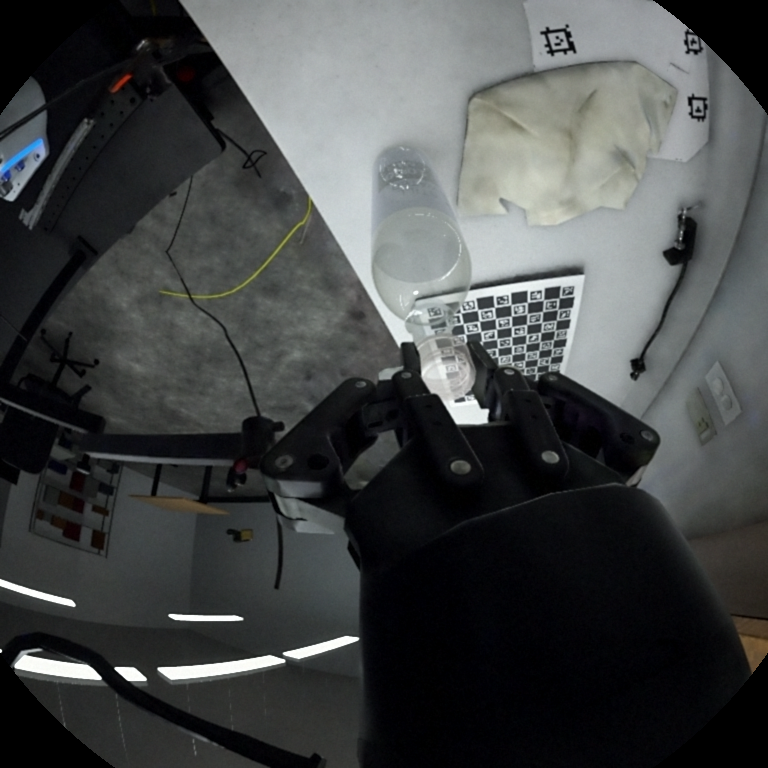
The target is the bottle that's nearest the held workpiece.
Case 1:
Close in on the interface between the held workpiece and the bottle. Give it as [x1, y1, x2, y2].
[340, 250, 500, 410]
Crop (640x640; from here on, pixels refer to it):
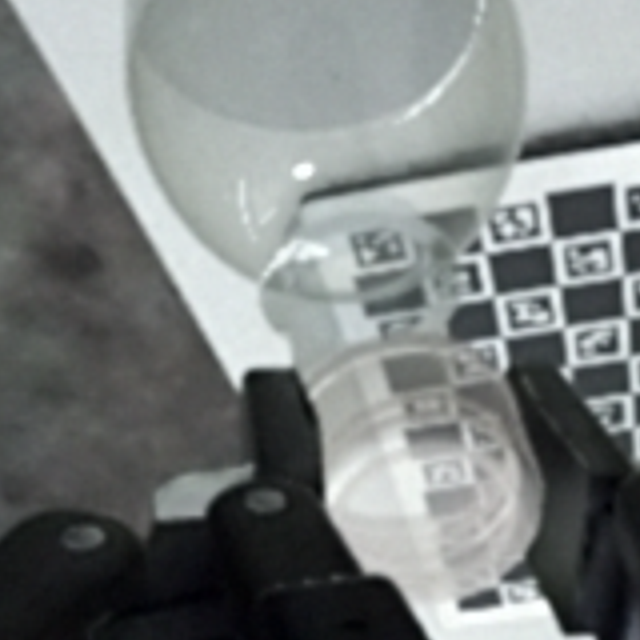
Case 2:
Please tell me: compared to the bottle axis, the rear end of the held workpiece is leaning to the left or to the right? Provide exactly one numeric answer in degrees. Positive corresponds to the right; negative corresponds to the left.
4
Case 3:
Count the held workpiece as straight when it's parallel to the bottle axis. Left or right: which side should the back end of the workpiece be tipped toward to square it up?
Left
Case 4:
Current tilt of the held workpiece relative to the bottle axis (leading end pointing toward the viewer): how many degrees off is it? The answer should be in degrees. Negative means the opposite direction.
-15
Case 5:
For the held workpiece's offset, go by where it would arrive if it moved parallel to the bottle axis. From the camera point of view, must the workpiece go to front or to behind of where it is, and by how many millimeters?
To behind, 6.2 mm
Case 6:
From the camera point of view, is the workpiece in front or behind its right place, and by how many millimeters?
In front, 6.2 mm
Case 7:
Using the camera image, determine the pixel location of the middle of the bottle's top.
[362, 299]
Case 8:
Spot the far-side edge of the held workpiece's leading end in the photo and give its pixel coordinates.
[415, 513]
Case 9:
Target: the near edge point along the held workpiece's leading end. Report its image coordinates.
[385, 333]
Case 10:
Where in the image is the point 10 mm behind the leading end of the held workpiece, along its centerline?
[414, 476]
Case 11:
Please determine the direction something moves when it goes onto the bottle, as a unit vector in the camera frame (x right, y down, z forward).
[-0.02, -0.84, 0.54]
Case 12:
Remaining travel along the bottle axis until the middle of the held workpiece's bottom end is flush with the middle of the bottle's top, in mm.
29.6 mm
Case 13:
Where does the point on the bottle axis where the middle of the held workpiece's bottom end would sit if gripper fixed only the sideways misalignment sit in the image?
[386, 458]
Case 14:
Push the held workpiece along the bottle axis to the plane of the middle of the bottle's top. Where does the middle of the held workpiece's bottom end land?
[375, 268]
